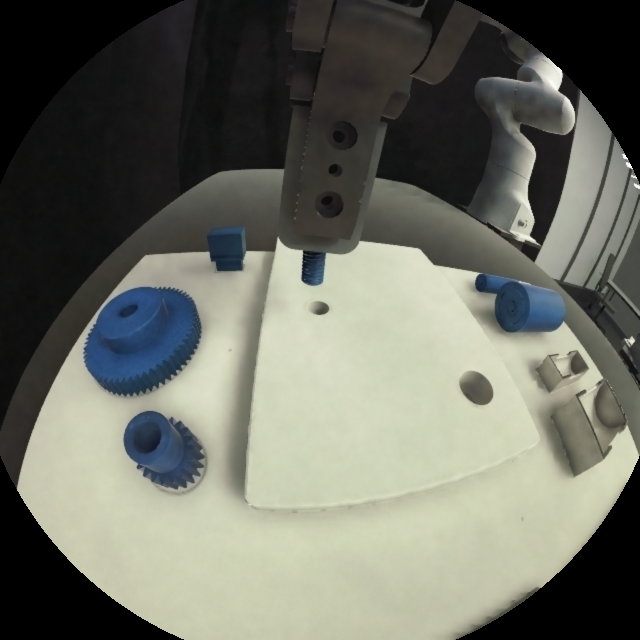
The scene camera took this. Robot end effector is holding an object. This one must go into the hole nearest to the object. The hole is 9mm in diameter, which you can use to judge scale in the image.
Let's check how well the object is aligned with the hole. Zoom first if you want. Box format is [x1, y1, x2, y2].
[240, 230, 370, 360]
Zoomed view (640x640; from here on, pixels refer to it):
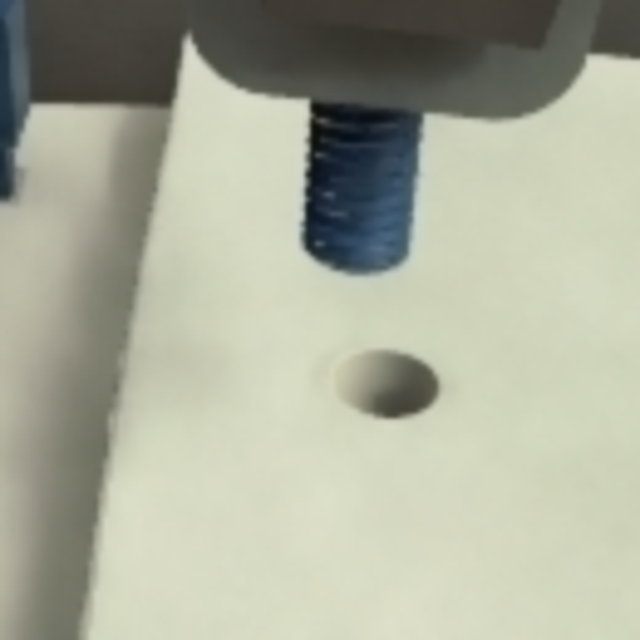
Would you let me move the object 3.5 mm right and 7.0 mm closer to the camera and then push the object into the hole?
Not yet. That move goes the wrong way. Shift the object 3.5 mm right and 7.0 mm farther from the camera. Then guide it straight in.
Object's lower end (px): (355, 248)
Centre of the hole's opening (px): (385, 381)
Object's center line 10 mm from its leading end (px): (366, 124)
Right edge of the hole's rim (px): (438, 387)
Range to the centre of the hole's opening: 10.1 cm
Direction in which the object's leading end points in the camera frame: [-0.09, 0.75, 0.66]
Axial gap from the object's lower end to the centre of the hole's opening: 17.7 mm
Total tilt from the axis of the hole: 1°
